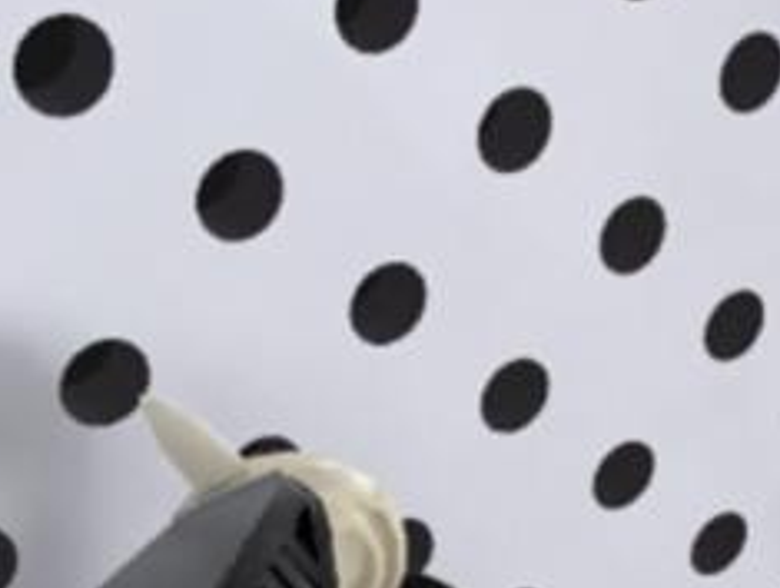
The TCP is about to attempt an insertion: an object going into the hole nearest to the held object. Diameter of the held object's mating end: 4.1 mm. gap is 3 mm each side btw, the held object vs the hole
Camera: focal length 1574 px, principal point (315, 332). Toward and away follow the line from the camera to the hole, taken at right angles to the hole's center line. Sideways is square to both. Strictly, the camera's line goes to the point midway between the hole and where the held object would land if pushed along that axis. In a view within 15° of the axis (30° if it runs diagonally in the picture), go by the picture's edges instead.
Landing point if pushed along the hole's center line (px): (106, 358)
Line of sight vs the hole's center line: 32°
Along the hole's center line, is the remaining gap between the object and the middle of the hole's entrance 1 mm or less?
No
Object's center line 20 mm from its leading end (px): (223, 482)
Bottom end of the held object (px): (138, 393)
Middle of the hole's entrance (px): (105, 383)
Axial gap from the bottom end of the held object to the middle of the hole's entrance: 9.2 mm
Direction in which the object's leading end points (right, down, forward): [-0.47, -0.37, 0.80]
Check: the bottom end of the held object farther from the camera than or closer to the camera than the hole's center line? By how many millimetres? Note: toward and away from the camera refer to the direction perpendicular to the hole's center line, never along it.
Closer, 2.2 mm
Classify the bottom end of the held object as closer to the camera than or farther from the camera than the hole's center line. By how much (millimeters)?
Closer, 2.2 mm
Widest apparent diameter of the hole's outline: 97 px
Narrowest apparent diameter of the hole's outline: 82 px
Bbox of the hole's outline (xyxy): [59, 338, 150, 426]
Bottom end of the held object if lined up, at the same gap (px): (137, 419)
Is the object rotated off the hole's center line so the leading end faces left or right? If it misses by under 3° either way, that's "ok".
ok
